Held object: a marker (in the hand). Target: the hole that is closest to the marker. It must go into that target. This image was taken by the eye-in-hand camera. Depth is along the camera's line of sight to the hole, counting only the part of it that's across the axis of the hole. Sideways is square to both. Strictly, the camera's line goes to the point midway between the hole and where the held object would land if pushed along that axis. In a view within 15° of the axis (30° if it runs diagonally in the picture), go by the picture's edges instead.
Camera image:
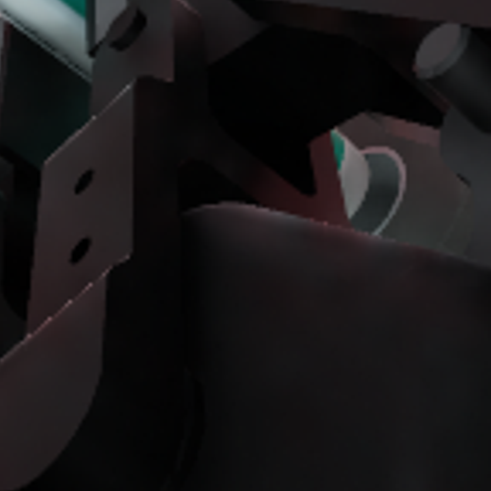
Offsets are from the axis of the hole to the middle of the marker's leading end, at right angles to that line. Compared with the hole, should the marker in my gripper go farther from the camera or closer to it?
It should go closer to the camera.

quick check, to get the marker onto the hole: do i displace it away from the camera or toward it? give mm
toward the camera, 2 mm
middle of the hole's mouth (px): (354, 201)
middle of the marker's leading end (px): (334, 199)
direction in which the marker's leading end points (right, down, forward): [0.70, 0.56, 0.45]
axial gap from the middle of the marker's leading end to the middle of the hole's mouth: 2 mm
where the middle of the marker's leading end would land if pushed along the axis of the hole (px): (341, 204)
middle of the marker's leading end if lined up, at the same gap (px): (347, 195)
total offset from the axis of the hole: 2 mm
